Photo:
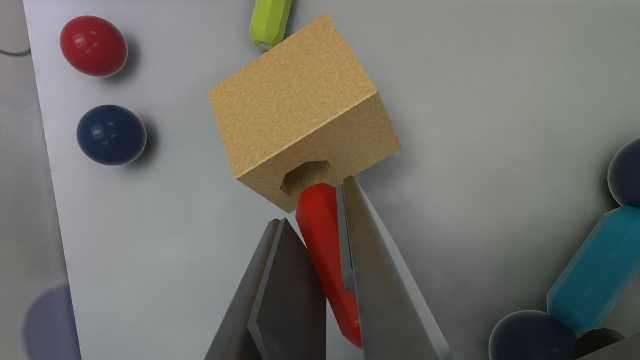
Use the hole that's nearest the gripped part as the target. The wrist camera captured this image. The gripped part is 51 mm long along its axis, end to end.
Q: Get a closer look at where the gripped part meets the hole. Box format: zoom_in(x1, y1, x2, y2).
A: zoom_in(210, 120, 370, 280)
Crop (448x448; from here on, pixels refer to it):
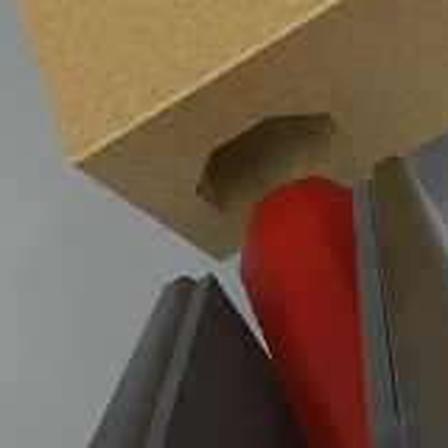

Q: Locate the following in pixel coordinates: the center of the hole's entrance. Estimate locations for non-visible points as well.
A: (274, 165)

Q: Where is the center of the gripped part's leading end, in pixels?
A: (292, 201)

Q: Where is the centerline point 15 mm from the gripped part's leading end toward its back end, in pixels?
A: (340, 310)

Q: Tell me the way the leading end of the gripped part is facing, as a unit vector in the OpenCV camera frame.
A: [-0.37, -0.80, 0.46]

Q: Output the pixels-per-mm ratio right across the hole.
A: 8.5

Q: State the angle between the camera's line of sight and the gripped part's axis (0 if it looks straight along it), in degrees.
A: 63.9

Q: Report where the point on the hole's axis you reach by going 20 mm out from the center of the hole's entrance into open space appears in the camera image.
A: (337, 309)

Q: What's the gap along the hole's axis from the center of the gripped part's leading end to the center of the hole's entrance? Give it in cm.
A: 0.3 cm

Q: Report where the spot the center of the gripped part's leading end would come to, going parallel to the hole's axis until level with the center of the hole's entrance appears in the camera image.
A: (282, 180)

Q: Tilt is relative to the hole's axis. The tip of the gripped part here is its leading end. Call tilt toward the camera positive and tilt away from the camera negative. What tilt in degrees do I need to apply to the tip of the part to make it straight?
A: -3.6°

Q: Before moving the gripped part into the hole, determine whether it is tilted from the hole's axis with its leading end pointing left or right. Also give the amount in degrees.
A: 0.4 degrees left

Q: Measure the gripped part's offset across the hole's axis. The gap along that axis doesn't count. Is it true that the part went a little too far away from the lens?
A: Yes

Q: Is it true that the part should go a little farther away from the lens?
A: No
